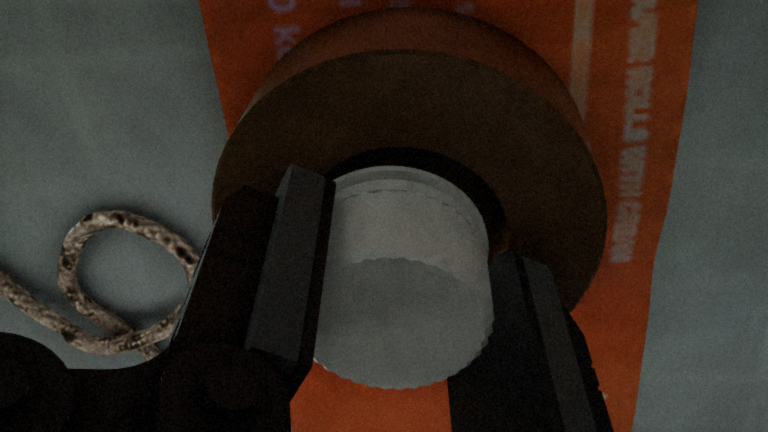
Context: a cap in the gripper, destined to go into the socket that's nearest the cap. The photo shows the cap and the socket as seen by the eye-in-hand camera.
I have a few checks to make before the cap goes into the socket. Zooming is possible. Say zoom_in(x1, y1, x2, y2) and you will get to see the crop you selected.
zoom_in(180, 30, 570, 420)
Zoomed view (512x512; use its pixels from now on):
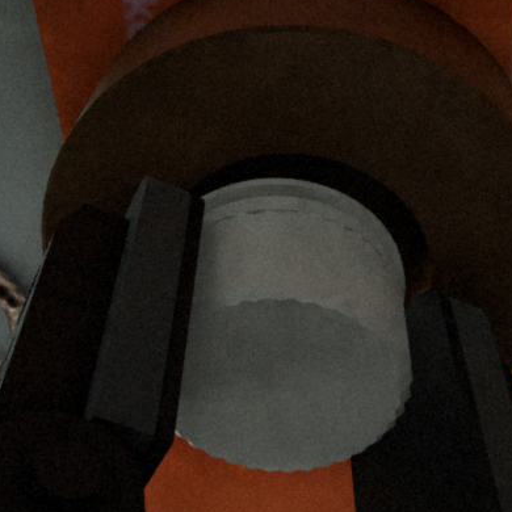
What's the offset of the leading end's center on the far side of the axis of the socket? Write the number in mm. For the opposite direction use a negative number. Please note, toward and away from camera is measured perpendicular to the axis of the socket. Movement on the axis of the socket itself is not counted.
0.5
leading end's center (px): (277, 286)
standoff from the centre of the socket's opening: 2.2 mm
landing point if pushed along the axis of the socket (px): (279, 276)
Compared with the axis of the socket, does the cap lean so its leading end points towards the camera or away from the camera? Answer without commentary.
towards
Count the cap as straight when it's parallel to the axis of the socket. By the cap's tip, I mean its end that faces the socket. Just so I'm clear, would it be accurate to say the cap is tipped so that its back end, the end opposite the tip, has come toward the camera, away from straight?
No
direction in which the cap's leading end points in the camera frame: [0.00, -0.59, 0.81]
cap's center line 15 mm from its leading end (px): (278, 371)
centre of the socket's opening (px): (294, 274)
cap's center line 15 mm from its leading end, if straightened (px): (266, 367)
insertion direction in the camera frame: [0.09, -0.55, 0.83]
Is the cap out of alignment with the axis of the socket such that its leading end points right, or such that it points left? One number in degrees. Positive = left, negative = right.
5
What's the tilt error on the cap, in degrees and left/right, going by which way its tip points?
5° left
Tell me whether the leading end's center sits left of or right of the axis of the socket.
left
